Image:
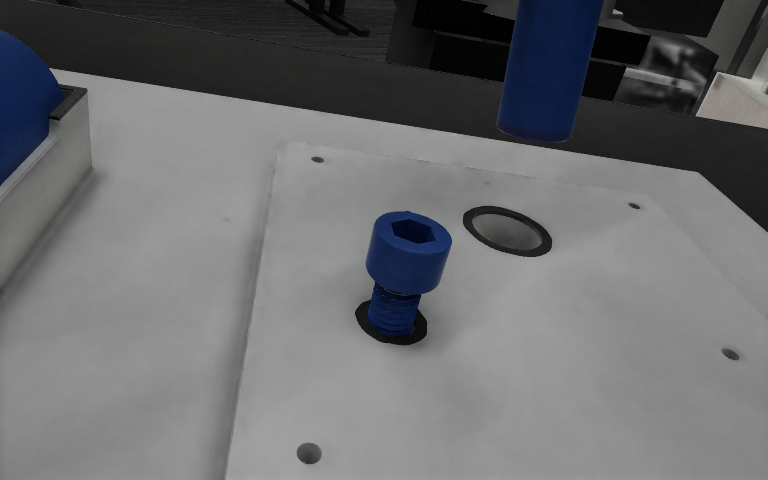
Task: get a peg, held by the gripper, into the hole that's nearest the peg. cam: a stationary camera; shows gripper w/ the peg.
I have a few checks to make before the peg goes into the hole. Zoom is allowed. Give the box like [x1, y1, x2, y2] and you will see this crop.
[300, 0, 710, 410]
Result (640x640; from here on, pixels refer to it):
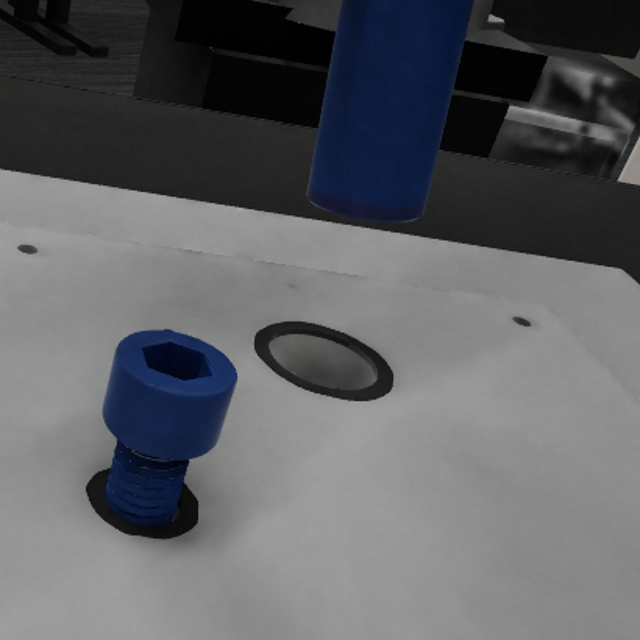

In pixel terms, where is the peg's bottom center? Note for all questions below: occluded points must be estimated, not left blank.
[363, 206]

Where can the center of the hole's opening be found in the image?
[323, 358]

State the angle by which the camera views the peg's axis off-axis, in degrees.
76°

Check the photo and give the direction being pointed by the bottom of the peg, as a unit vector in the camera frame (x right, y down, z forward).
[-0.10, 0.90, 0.43]

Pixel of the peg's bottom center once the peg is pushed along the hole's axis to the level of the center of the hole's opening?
[311, 355]

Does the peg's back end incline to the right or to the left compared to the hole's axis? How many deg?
left, 7°

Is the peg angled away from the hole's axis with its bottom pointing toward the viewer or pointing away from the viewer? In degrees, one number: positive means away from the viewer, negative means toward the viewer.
-4

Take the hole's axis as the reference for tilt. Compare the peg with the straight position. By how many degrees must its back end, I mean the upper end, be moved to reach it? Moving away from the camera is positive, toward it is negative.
-4°
